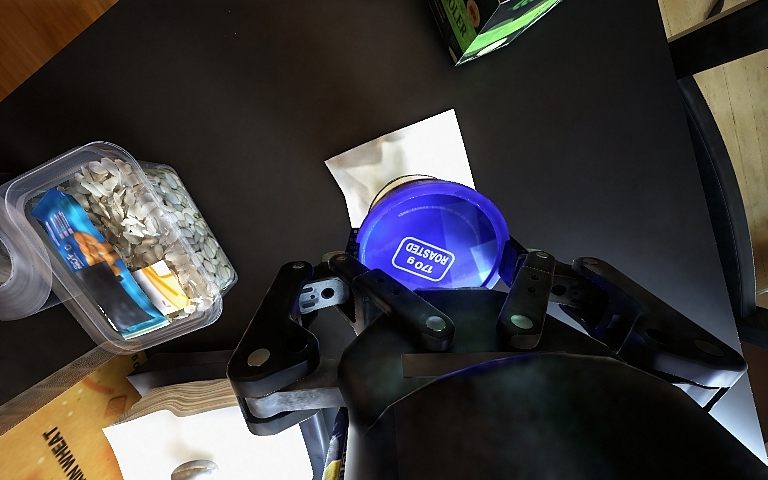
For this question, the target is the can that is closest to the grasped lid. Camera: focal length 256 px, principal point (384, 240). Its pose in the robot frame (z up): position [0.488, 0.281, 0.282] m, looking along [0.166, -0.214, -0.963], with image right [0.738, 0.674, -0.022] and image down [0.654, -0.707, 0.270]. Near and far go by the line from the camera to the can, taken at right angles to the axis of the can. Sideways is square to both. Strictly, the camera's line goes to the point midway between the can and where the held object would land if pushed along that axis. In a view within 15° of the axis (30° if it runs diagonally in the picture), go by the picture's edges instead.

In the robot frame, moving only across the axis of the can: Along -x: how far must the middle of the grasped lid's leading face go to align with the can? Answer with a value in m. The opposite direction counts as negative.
0.0010
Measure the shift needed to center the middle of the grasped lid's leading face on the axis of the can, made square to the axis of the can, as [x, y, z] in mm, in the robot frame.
[-1.0, 0.9, 0.0]
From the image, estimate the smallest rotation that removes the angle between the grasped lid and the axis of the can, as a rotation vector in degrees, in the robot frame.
[-7, -10, 0]
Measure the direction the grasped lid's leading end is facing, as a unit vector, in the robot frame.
[-0.17, 0.12, -0.98]
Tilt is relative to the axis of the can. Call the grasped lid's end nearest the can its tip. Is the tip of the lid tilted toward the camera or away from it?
toward
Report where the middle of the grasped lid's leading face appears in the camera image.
(429, 253)
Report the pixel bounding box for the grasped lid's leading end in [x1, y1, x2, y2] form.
[354, 179, 504, 310]
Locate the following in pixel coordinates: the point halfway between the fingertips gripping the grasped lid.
(422, 233)
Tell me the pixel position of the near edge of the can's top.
(397, 184)
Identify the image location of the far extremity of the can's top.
(449, 295)
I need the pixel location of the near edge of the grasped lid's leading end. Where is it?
(397, 188)
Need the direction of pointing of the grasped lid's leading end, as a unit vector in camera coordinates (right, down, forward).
[-0.02, -0.45, 0.89]
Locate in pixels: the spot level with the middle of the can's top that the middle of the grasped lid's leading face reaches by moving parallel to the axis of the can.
(425, 244)
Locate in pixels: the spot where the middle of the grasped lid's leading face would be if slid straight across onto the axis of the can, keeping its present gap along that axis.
(429, 251)
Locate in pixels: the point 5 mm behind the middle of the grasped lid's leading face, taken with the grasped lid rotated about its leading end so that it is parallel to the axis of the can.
(430, 256)
